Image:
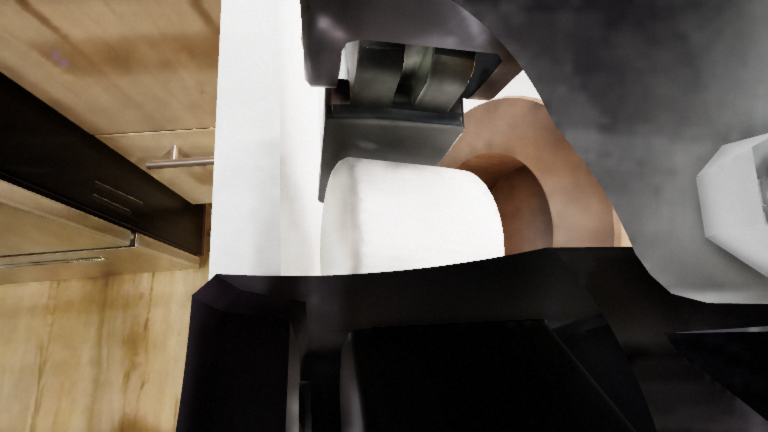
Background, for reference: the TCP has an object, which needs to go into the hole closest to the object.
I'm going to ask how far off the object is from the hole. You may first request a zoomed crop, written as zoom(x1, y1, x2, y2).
zoom(260, 0, 670, 410)
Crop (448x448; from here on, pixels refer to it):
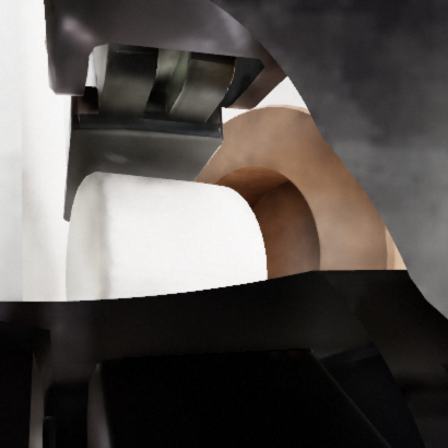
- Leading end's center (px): (212, 272)
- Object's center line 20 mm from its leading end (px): (102, 270)
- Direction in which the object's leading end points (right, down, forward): [0.95, 0.05, 0.32]
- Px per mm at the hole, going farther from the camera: 4.0
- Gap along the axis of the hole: 3.5 mm
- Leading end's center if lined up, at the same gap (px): (223, 256)
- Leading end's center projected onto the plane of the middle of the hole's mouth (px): (227, 272)

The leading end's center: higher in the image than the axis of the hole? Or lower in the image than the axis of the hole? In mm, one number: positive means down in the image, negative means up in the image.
2.9

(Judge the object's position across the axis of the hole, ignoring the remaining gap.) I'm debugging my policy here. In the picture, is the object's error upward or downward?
Downward

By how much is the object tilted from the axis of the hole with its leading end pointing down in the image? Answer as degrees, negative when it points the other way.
-0.1

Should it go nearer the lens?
Yes

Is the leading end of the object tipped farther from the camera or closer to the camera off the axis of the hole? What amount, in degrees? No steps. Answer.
Closer, 9.6 deg
